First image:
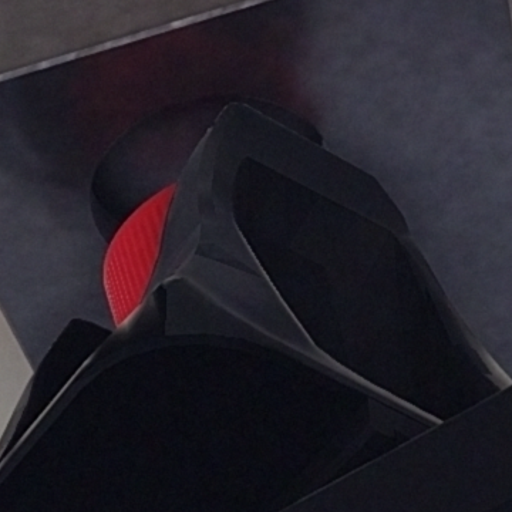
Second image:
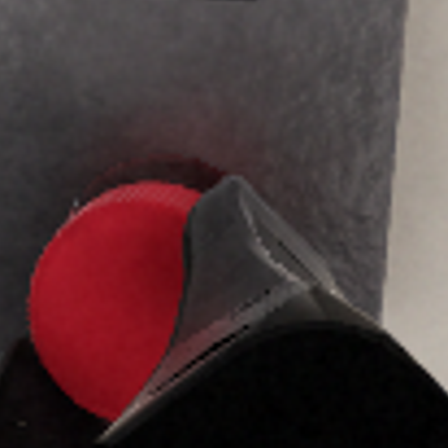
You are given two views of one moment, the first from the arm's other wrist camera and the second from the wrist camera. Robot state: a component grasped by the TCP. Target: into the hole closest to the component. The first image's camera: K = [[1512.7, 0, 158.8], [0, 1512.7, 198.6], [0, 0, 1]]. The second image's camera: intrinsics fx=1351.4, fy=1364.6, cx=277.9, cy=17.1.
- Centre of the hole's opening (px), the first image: [212, 190]
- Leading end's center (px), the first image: [226, 253]
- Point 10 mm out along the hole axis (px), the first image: [223, 245]
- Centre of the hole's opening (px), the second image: [167, 256]
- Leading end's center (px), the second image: [155, 290]
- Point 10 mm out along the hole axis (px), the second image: [158, 283]
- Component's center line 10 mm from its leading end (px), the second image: [139, 313]
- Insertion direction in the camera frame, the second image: [0.04, -0.19, 0.98]
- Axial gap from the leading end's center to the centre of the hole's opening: 11.8 mm
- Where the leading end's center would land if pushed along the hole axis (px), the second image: [165, 259]
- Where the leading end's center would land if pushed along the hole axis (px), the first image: [212, 188]
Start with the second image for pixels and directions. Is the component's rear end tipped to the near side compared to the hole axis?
Yes
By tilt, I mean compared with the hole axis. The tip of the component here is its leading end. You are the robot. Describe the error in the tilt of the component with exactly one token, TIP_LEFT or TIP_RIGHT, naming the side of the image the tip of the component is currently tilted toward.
TIP_RIGHT
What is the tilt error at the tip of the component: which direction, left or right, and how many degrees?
Right, 6°
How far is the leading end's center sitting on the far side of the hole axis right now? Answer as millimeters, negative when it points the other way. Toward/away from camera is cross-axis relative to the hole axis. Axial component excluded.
0.4
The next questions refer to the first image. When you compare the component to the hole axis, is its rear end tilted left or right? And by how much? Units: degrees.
6° right
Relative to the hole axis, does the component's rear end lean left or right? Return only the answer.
Right
